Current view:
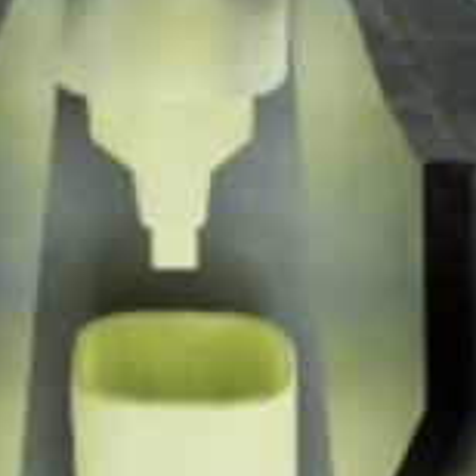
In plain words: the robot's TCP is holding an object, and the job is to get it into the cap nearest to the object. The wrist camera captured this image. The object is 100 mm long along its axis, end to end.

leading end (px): [174, 265]
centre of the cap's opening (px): [182, 356]
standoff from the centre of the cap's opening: 11.8 mm
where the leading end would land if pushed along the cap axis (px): [177, 367]
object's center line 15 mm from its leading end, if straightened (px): [169, 132]
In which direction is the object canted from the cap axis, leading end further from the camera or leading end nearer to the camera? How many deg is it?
1° further
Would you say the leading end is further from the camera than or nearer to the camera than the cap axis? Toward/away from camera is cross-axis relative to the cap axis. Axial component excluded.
nearer
